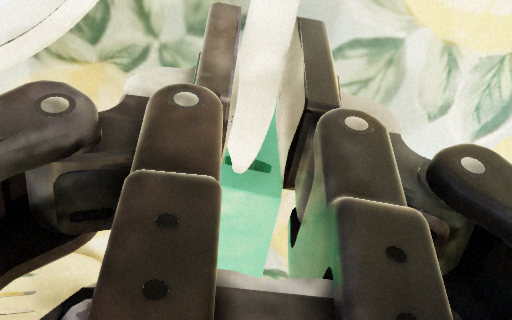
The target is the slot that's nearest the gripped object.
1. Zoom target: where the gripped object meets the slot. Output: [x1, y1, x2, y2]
[120, 50, 310, 240]
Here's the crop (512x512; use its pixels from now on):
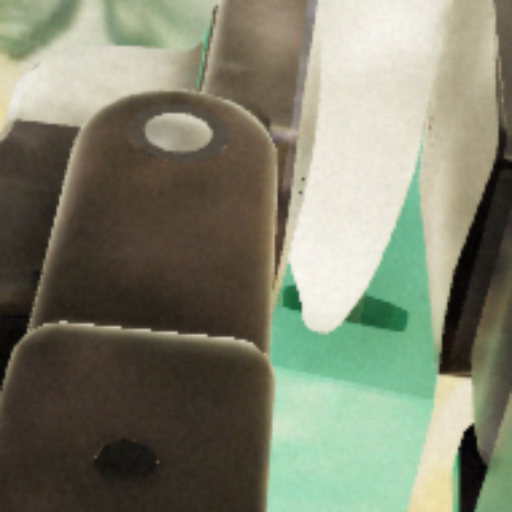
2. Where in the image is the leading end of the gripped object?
[321, 323]
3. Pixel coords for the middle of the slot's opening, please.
[345, 305]
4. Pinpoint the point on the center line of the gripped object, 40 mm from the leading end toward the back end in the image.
[378, 20]
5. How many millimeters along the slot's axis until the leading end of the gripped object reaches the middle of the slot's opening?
3 mm
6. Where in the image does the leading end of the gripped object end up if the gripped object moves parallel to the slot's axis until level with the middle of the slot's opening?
[317, 345]
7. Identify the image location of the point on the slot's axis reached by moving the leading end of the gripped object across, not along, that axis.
[349, 283]
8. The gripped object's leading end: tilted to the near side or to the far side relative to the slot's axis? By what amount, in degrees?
Far side, 8 deg
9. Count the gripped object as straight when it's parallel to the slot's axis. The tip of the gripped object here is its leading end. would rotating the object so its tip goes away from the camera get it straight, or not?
no
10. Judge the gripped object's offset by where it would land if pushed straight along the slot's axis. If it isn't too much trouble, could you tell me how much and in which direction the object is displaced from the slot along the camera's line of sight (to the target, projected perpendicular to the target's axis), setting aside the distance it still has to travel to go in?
8 mm toward the camera
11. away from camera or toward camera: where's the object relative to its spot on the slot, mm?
toward camera, 8 mm
